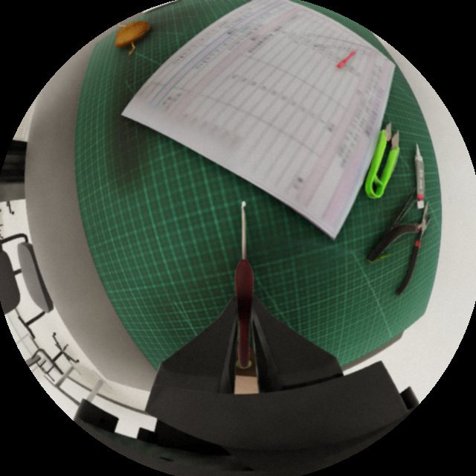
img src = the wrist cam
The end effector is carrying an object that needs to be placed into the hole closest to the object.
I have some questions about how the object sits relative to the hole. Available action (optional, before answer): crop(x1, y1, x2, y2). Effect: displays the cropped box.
crop(190, 330, 290, 430)
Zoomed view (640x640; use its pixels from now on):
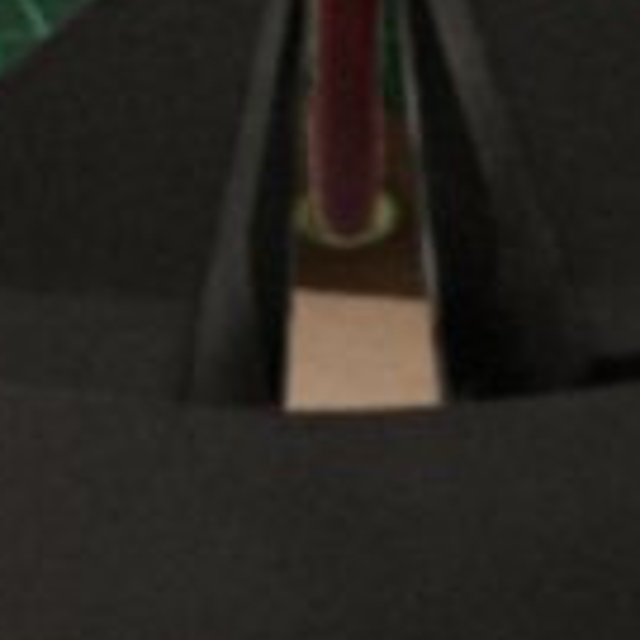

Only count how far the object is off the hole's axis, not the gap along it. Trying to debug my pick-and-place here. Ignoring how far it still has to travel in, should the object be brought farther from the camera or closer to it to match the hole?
Farther

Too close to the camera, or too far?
Too close.

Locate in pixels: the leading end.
[346, 232]

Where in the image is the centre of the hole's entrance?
[346, 214]

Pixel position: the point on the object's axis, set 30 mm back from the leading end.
[347, 88]

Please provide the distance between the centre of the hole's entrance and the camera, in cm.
16.8 cm

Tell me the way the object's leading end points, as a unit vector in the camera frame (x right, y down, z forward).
[0.01, 0.99, 0.15]

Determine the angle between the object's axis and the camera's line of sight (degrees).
38 deg

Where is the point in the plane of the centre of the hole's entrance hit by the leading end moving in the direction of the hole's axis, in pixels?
[346, 243]

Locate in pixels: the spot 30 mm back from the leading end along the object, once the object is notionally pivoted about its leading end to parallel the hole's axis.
[349, 98]
